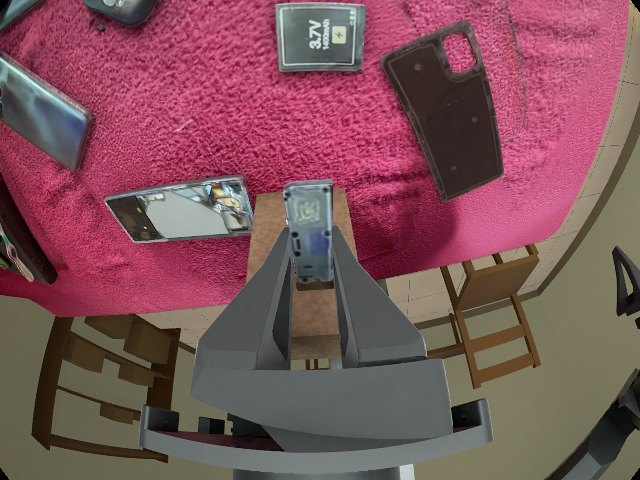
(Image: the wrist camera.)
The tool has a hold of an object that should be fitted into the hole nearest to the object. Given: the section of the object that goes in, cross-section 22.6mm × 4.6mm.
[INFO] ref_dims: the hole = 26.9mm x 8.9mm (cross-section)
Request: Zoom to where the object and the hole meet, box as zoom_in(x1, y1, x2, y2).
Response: zoom_in(240, 160, 440, 360)
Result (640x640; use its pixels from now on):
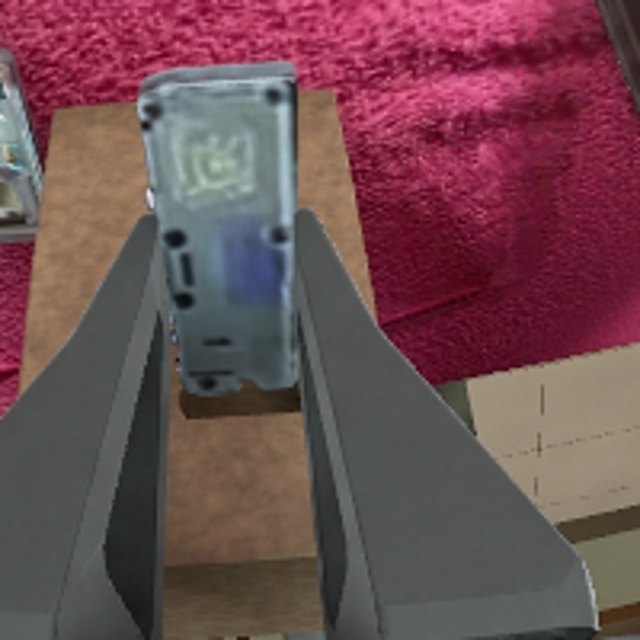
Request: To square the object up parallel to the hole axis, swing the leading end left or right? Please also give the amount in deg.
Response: 0°
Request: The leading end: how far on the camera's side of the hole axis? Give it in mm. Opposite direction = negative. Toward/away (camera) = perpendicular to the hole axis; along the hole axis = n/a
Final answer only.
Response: 6.8
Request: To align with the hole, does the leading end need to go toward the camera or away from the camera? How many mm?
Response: 6.8 mm away
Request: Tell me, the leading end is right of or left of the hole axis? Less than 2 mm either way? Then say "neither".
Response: neither
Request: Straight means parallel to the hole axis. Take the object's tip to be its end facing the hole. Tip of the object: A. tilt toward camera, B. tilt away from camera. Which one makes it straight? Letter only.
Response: B
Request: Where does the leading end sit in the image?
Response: [239, 386]
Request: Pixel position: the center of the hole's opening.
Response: [243, 397]
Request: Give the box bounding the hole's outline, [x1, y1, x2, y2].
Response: [177, 373, 311, 420]
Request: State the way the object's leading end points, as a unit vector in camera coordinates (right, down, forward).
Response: [0.04, 0.74, 0.67]
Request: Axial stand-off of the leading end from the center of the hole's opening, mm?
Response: 15.9 mm
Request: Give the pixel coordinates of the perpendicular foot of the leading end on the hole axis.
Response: [240, 355]
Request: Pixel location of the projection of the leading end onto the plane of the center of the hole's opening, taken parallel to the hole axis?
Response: [243, 426]
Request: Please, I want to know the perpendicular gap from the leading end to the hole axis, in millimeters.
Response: 6.8
